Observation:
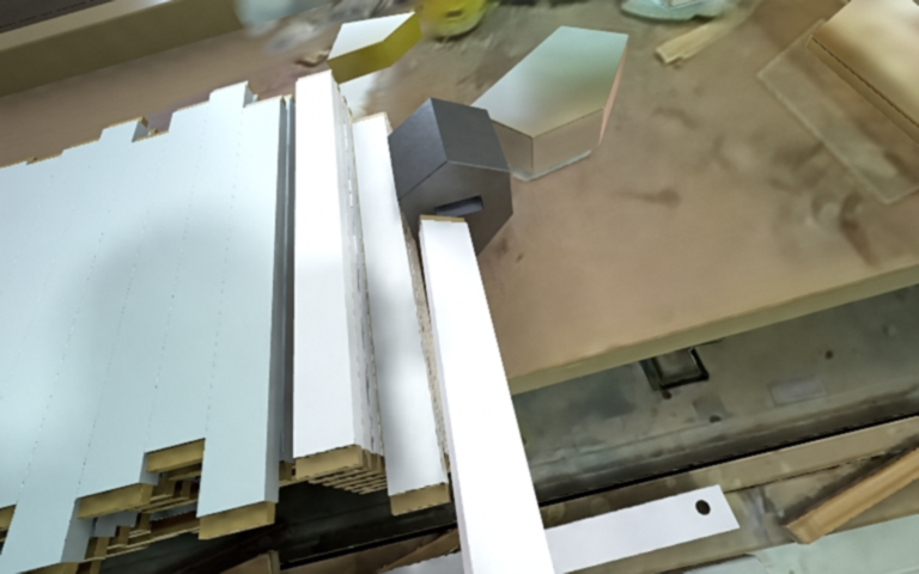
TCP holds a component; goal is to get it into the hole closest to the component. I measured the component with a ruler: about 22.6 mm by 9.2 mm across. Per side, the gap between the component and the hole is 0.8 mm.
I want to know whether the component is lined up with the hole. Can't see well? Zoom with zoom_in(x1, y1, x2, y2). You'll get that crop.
zoom_in(320, 140, 560, 380)
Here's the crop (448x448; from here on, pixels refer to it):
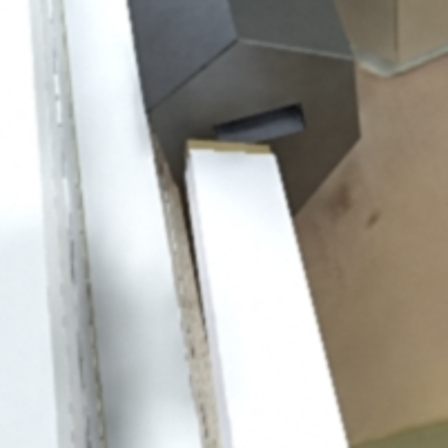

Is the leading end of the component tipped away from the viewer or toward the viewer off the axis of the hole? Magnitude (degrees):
9° away

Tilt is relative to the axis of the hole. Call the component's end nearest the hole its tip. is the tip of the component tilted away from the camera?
yes

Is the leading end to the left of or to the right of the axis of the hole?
left

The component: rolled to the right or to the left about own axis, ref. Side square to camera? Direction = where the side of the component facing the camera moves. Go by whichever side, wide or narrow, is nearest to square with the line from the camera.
right

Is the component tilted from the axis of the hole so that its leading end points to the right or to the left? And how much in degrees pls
1° right

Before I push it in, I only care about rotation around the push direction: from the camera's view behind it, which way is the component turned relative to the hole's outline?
Clockwise

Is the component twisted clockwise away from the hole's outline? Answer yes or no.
Yes

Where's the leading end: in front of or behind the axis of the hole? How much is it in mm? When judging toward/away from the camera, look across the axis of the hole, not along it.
1 mm behind

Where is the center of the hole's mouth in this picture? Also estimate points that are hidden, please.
(259, 127)

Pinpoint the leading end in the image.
(226, 148)

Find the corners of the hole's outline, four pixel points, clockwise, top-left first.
(211, 126), (300, 102), (305, 129), (220, 151)

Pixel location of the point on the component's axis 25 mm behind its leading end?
(239, 213)

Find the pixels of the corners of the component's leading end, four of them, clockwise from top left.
(186, 138), (269, 144), (265, 158), (184, 152)

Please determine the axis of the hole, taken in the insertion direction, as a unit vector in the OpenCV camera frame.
[-0.19, -0.83, 0.52]

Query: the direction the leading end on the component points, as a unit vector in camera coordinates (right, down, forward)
[-0.15, -0.74, 0.65]

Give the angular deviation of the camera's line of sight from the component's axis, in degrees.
40

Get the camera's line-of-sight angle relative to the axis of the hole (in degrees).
48

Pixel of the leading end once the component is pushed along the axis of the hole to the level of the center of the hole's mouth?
(224, 139)

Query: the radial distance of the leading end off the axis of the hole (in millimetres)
10
